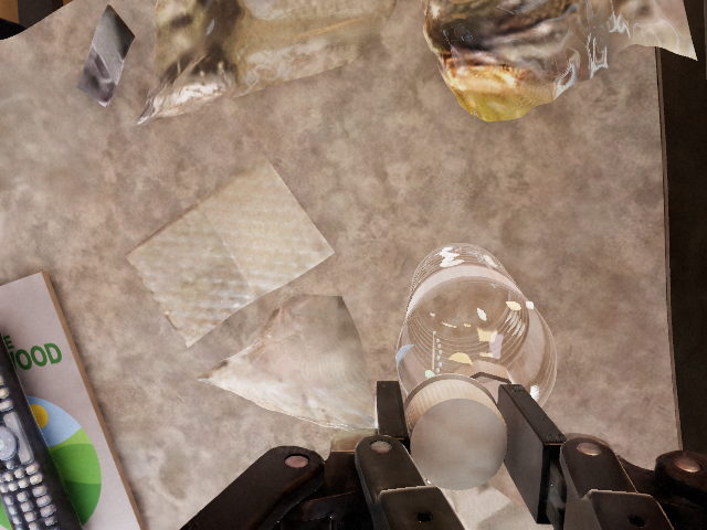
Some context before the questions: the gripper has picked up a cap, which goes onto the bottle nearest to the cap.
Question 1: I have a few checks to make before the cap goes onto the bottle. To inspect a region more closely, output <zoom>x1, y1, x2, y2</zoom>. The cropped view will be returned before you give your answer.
<zoom>260, 250, 540, 530</zoom>
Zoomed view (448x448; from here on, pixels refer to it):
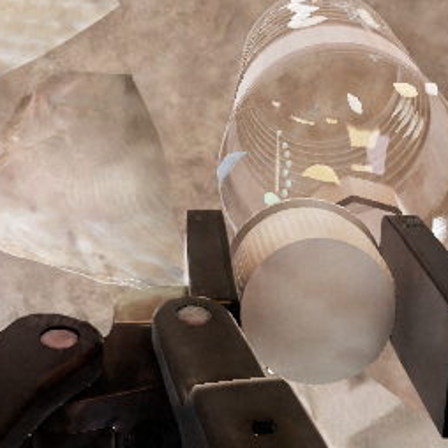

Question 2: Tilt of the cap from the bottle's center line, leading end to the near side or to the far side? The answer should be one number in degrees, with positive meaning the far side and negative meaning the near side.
1

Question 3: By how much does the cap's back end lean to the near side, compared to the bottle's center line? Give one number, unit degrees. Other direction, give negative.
1

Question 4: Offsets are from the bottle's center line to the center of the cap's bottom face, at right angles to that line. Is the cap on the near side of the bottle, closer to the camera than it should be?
Yes

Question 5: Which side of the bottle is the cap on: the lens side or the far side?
the lens side

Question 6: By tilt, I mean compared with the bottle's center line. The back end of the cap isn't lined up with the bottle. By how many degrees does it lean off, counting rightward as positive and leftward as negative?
+9°

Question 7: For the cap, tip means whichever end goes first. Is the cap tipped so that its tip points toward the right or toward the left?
Its tip points toward the left.

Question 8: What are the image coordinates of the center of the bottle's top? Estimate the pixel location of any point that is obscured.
(359, 252)

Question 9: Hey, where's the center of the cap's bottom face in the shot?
(302, 274)

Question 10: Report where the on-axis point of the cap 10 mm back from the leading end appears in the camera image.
(312, 297)

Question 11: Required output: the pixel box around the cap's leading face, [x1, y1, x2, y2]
[222, 197, 382, 350]

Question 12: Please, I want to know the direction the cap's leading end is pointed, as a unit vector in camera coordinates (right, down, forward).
[0.00, -0.12, 0.99]

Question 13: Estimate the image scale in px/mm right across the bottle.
5.0

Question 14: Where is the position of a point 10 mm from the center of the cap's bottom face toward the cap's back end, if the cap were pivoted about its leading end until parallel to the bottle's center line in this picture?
(303, 299)

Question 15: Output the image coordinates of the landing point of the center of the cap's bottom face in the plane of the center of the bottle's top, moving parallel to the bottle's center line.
(300, 245)

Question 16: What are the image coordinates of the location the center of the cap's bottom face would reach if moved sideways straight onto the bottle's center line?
(366, 282)
